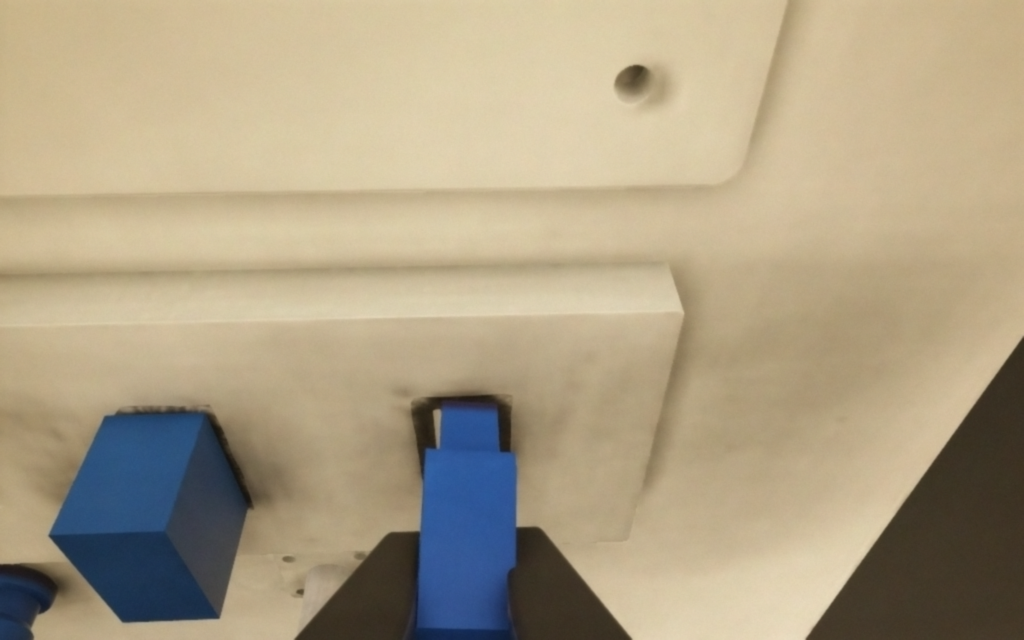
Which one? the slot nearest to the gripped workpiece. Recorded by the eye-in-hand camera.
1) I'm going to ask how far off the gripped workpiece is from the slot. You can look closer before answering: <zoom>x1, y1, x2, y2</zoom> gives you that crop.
<zoom>300, 200, 740, 640</zoom>
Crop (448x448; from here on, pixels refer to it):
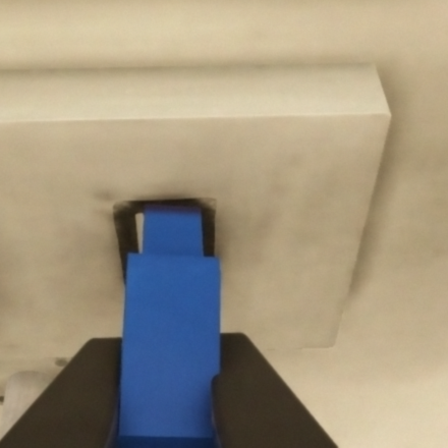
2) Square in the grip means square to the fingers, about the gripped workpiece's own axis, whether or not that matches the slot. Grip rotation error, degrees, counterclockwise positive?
-6°
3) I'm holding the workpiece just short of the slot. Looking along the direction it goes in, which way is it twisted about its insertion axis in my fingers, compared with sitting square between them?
Clockwise
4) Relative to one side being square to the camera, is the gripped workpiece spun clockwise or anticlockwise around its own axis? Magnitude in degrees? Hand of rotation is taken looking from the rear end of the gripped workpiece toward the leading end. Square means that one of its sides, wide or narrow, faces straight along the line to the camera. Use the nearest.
4° clockwise
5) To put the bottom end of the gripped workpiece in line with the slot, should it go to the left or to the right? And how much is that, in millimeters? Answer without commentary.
0.1 mm right
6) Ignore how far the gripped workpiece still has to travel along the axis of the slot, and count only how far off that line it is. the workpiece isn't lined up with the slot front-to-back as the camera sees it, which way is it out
forward, toward the camera
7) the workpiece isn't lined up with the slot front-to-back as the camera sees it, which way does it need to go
back, away from the camera
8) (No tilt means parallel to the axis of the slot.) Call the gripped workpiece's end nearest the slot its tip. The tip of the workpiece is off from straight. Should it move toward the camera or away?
toward
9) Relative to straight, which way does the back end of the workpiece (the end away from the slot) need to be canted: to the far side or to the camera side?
Far side
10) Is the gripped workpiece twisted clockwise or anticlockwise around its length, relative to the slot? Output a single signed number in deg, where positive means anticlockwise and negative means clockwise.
-6
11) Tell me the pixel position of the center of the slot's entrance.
(167, 260)
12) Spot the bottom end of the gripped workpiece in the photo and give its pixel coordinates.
(166, 265)
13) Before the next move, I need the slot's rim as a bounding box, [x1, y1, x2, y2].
[133, 211, 197, 302]
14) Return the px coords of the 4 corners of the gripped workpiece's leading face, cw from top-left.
(144, 204), (200, 207), (186, 321), (135, 318)
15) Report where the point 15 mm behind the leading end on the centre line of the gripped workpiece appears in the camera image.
(165, 366)
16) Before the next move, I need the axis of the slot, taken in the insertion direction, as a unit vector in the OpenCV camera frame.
[-0.05, -0.69, 0.72]
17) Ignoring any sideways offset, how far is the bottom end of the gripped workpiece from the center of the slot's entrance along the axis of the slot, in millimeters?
4.2 mm
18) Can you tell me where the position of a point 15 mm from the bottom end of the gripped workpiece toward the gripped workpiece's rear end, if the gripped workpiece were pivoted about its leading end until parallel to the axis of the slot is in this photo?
(166, 383)
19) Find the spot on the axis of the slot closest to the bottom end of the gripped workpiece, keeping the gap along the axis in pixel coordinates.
(167, 287)
